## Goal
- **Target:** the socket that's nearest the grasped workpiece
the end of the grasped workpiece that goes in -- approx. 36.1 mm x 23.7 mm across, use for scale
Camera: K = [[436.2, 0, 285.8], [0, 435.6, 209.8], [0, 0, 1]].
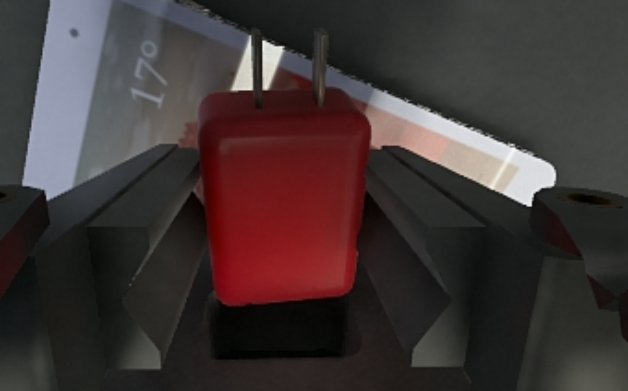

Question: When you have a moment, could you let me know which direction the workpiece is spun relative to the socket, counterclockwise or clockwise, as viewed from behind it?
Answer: Counterclockwise
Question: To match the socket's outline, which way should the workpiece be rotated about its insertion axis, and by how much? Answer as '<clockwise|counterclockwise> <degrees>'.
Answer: clockwise 5.9
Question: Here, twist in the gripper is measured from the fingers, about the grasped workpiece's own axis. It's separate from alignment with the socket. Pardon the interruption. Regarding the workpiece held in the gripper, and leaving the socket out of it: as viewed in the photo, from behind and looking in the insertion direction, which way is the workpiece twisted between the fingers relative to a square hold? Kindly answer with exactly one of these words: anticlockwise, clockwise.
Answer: anticlockwise
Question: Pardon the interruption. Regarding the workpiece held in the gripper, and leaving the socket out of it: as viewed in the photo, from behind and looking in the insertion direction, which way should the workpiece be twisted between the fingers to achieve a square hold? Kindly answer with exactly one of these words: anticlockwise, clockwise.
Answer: clockwise
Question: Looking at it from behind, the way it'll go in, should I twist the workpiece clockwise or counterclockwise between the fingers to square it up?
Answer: clockwise
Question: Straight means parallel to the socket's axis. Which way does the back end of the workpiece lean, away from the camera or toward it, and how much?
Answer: Toward the camera, 6.6 degrees.
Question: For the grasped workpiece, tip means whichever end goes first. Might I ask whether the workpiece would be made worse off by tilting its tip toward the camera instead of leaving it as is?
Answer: No
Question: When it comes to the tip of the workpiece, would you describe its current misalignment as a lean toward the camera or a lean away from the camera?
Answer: Away
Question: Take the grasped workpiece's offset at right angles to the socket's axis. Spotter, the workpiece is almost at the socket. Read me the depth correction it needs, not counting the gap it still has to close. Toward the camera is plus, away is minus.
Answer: +12.3 mm
